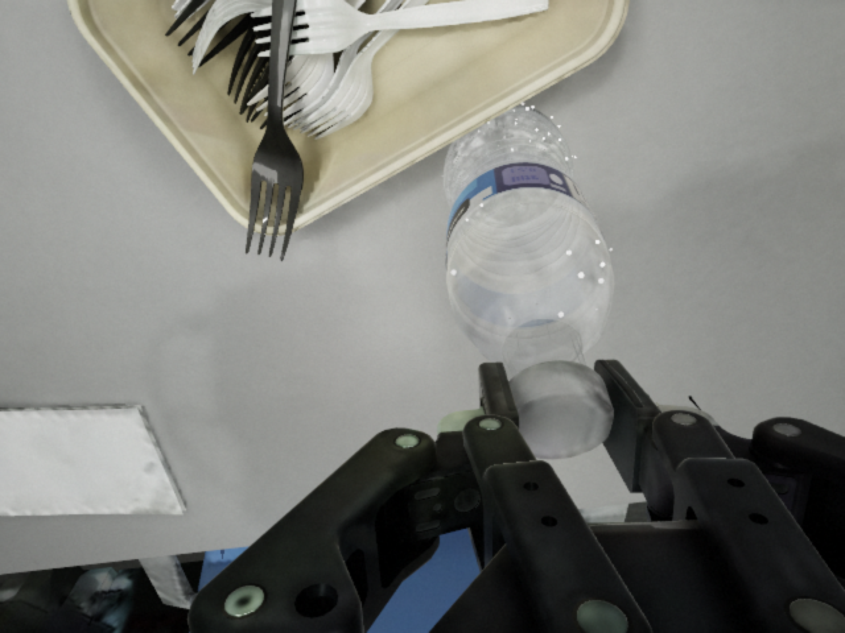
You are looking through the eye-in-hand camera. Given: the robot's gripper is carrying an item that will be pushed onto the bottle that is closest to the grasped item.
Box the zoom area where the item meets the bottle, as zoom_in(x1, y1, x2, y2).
zoom_in(440, 310, 620, 490)
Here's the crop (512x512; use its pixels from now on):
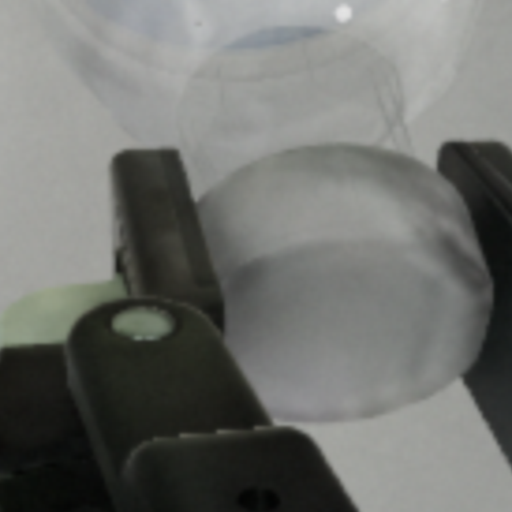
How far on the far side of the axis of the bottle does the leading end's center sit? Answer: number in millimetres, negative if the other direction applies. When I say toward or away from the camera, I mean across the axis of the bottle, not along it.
2.0
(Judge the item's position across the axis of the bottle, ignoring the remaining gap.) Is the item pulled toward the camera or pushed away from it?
pushed
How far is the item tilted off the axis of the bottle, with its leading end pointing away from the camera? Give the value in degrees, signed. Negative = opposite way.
-7
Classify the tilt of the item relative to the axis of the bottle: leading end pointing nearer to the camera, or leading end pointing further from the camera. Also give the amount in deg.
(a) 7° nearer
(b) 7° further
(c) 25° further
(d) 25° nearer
a
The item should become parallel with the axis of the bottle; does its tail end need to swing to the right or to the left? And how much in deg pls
1° left
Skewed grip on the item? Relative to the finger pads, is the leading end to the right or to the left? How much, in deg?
0°
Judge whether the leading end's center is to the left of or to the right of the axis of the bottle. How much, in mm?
0.3 mm right
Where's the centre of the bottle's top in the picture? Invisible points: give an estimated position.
(300, 170)
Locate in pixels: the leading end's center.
(318, 241)
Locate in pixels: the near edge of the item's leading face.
(298, 141)
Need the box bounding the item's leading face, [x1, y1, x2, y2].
[171, 137, 467, 334]
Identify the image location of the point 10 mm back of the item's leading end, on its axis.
(336, 320)
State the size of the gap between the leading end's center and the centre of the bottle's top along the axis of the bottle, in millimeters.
9.1
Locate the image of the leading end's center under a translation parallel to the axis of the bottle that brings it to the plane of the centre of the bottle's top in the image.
(306, 184)
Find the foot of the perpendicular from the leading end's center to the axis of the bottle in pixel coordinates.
(312, 227)
